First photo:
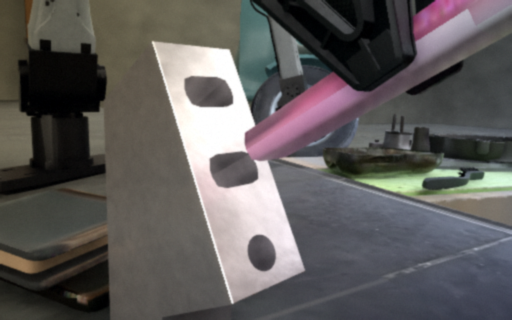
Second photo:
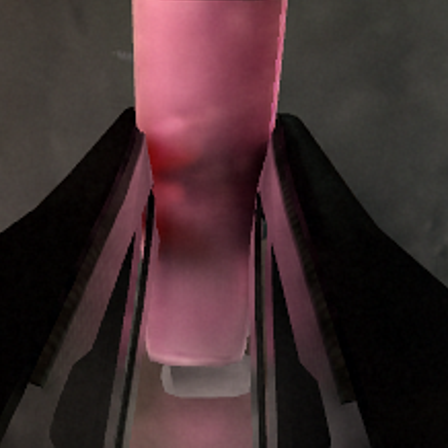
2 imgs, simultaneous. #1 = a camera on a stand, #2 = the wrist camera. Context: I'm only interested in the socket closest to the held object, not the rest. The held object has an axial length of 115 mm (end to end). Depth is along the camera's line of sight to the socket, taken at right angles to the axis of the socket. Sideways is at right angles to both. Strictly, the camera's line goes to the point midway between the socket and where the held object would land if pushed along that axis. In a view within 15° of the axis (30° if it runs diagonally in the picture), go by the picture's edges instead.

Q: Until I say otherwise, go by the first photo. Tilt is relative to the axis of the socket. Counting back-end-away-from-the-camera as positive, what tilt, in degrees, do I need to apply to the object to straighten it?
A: 4 degrees
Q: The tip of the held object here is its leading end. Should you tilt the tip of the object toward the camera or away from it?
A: toward
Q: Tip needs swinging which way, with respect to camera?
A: Toward the camera.
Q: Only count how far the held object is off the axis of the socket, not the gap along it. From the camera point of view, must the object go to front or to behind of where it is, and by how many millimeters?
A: To front, 2.6 mm
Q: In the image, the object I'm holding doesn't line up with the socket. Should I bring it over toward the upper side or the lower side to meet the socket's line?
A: lower
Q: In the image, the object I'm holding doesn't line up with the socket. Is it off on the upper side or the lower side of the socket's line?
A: upper
